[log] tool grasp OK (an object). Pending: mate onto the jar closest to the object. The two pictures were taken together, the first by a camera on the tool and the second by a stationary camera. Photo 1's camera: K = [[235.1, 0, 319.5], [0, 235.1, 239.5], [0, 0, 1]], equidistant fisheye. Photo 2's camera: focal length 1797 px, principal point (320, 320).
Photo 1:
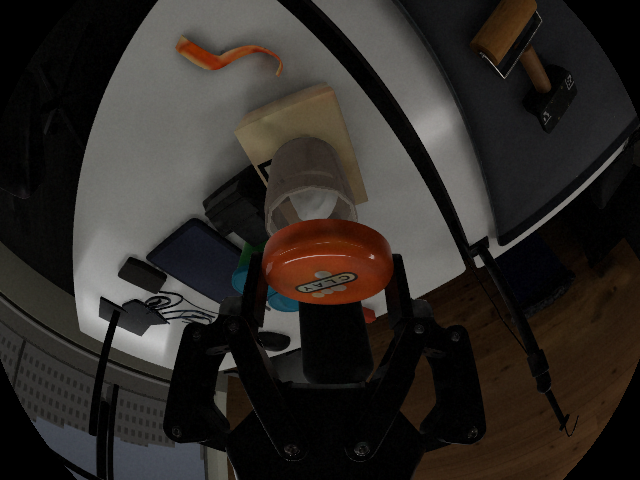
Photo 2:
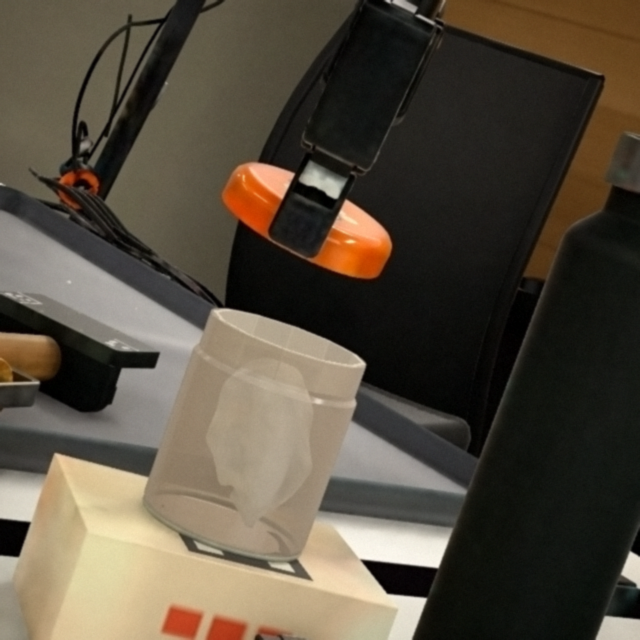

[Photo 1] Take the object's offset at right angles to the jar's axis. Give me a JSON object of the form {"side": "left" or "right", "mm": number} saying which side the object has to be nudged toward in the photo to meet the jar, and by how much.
{"side": "left", "mm": 7}
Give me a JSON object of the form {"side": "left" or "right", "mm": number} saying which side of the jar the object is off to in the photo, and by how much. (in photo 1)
{"side": "right", "mm": 7}
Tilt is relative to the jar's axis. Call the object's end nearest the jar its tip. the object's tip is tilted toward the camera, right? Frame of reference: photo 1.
yes
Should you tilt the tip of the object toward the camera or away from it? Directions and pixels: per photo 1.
away
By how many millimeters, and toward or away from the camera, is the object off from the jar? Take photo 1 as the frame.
9 mm toward the camera.
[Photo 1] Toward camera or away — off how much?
9 mm toward the camera.
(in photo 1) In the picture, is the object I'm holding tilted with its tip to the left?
No
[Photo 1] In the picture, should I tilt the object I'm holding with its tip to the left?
Yes
